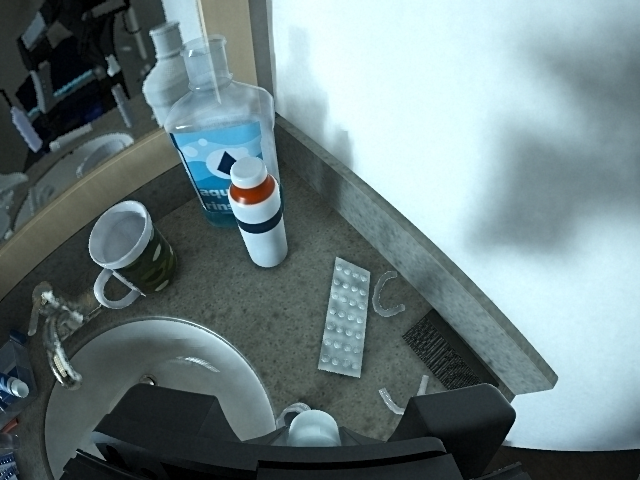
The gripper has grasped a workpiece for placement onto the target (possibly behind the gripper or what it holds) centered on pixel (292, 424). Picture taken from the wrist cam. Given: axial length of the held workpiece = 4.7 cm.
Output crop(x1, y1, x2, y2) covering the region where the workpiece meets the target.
crop(260, 360, 380, 480)
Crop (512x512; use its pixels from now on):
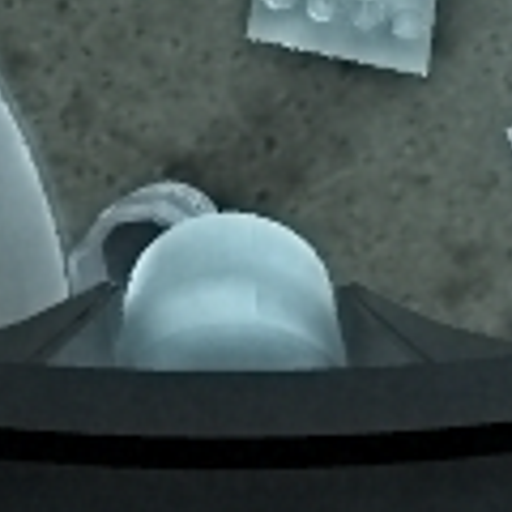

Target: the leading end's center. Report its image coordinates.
(229, 296)

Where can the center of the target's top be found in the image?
(137, 275)

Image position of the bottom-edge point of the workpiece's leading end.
(229, 379)

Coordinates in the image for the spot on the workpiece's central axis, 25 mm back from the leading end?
(230, 362)

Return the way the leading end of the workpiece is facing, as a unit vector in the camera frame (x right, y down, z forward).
[-0.02, 0.29, 0.96]

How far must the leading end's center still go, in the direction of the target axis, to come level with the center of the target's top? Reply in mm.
Can't tell exactly from nearly end-on: about 26 to 49 mm. A side view would settle it.

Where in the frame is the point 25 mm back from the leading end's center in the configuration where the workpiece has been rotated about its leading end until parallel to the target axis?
(229, 319)

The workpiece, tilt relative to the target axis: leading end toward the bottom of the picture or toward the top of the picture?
up
